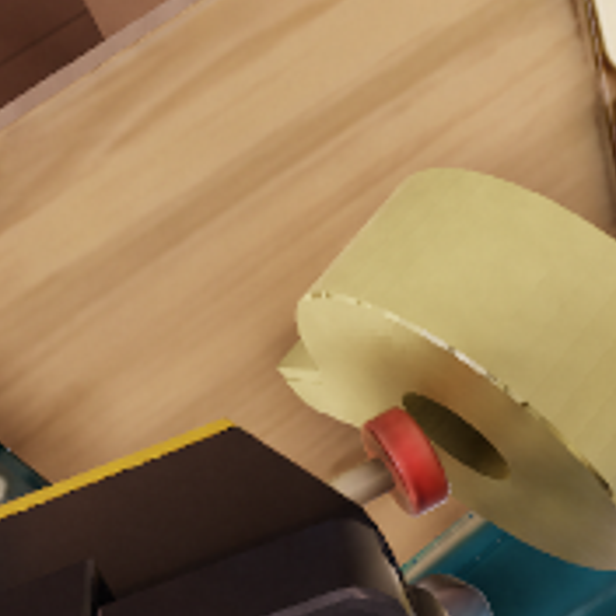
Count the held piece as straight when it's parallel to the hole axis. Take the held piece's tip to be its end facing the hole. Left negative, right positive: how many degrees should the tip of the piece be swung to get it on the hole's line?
-22°

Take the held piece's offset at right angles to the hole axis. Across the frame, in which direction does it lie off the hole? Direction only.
left

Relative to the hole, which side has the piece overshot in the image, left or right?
Left
